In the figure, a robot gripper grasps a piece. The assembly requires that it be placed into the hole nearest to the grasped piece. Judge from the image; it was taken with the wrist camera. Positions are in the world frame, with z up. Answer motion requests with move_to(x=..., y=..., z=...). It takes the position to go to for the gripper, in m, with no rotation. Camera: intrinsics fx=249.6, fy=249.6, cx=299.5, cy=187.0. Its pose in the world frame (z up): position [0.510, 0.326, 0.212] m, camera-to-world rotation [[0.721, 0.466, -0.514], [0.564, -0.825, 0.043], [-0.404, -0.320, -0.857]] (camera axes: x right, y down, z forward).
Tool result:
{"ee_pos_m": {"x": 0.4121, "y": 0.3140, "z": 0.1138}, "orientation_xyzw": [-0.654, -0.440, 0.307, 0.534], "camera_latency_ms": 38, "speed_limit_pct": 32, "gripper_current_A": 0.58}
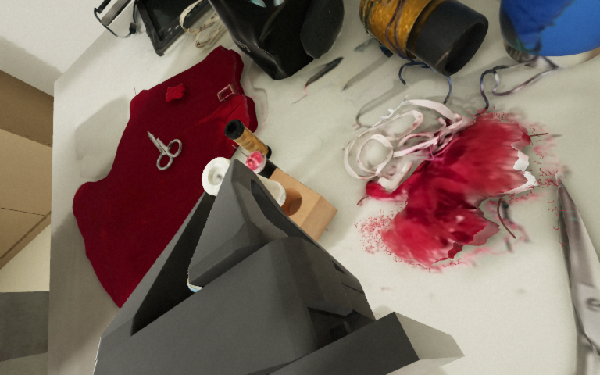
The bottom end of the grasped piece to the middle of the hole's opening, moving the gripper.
move_to(x=0.4100, y=0.3153, z=0.0905)
